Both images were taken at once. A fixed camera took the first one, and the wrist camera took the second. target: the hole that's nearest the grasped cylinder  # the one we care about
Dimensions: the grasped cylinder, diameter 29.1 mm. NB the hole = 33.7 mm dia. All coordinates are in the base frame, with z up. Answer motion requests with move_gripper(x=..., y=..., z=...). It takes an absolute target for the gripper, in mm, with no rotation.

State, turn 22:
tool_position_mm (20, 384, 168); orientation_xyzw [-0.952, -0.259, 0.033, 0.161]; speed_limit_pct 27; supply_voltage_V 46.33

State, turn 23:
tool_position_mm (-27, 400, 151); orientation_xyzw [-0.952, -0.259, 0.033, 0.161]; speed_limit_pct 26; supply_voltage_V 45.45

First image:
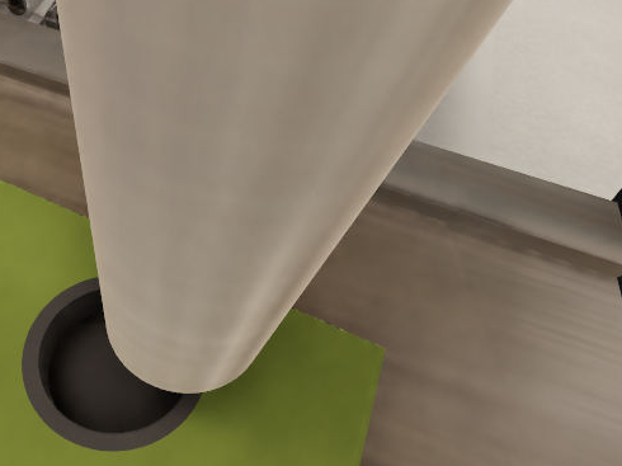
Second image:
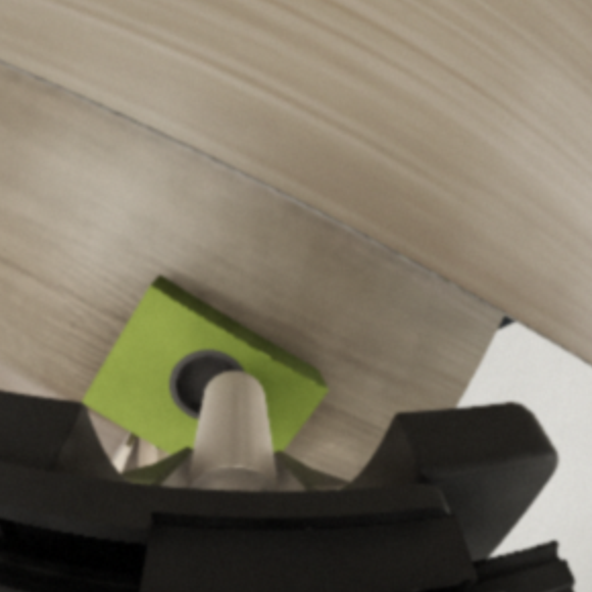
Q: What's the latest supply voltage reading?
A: 45.45 V

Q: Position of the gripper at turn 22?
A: (20, 384, 168)

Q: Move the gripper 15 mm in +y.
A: move_gripper(x=-27, y=415, z=151)
